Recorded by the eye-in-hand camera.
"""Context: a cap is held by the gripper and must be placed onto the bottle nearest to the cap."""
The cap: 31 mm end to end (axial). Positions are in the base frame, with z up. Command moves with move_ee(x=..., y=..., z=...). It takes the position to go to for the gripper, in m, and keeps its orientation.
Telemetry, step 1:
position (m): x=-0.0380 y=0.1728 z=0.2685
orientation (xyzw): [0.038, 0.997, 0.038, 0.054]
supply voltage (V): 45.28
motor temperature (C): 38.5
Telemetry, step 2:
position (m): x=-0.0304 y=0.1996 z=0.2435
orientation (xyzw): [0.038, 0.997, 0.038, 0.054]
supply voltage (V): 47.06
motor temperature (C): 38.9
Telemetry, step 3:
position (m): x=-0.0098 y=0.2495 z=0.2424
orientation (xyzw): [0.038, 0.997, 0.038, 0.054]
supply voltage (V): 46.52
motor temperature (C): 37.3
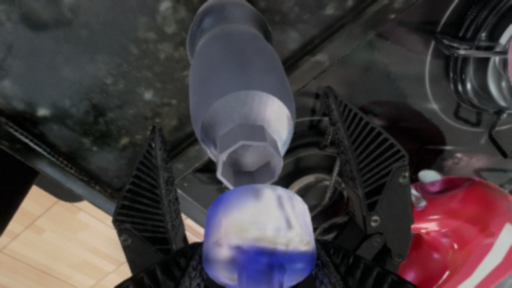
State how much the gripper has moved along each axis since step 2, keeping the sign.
x=0.0206 y=0.0499 z=-0.0011
